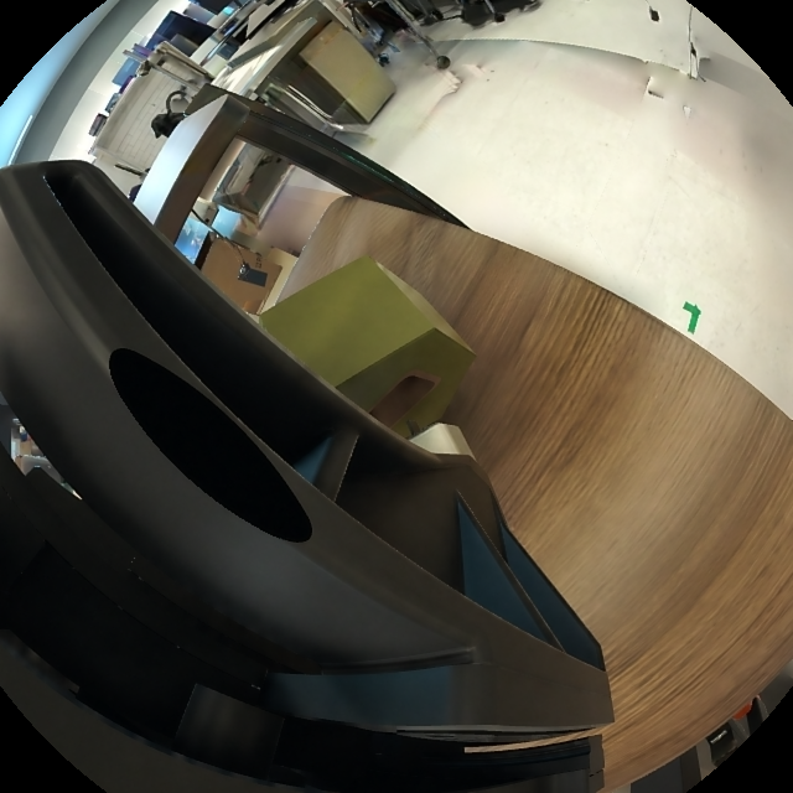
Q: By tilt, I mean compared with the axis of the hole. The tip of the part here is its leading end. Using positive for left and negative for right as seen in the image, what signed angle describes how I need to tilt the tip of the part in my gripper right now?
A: 9°
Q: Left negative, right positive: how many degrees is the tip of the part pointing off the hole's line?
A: 9°
